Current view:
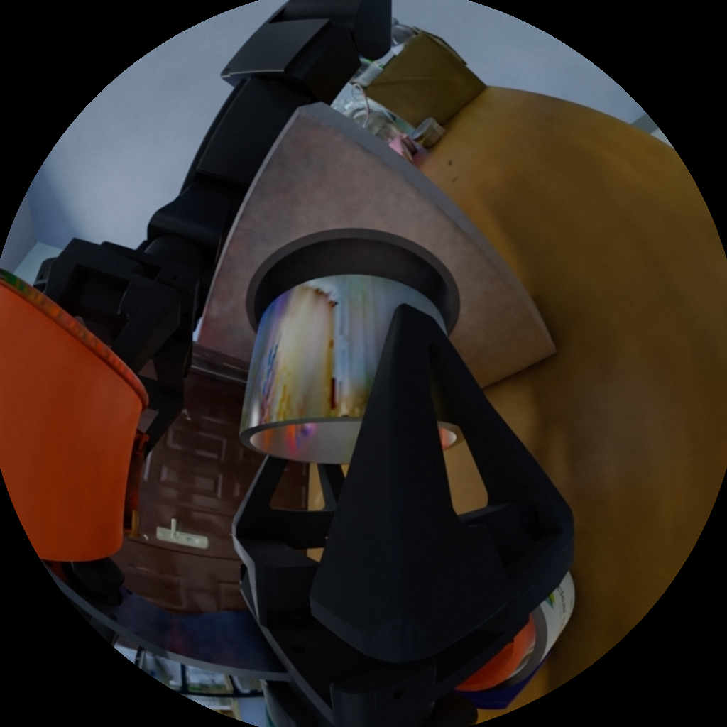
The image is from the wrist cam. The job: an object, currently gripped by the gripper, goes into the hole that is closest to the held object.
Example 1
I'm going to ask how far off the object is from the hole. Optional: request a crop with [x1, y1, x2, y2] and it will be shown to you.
[160, 60, 560, 460]
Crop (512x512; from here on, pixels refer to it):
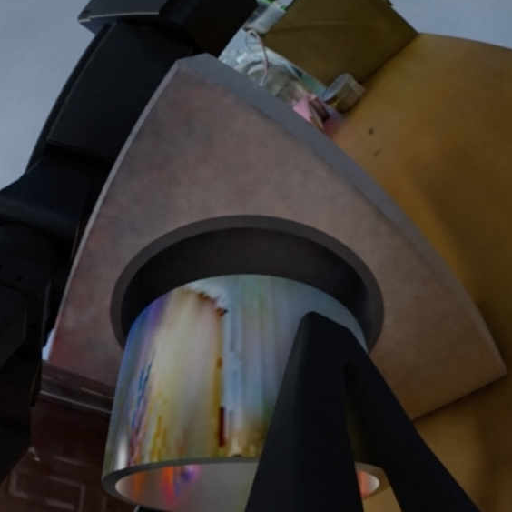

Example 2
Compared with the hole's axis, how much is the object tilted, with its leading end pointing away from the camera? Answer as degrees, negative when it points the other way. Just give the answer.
-1.3

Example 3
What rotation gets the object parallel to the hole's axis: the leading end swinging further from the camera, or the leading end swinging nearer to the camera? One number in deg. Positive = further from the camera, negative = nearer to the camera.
1.3

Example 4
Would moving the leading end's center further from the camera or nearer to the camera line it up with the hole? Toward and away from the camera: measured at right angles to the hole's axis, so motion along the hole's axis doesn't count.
Nearer

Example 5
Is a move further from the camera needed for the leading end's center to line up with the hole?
No
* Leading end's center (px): [245, 365]
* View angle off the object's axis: 56.4°
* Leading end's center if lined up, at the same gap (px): [246, 346]
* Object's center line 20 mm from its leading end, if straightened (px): [245, 416]

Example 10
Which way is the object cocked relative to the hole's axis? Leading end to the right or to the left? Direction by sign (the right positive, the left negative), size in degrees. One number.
-0.9
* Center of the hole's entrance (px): [246, 337]
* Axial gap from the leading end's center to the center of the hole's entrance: 3.7 mm
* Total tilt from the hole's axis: 1.6°
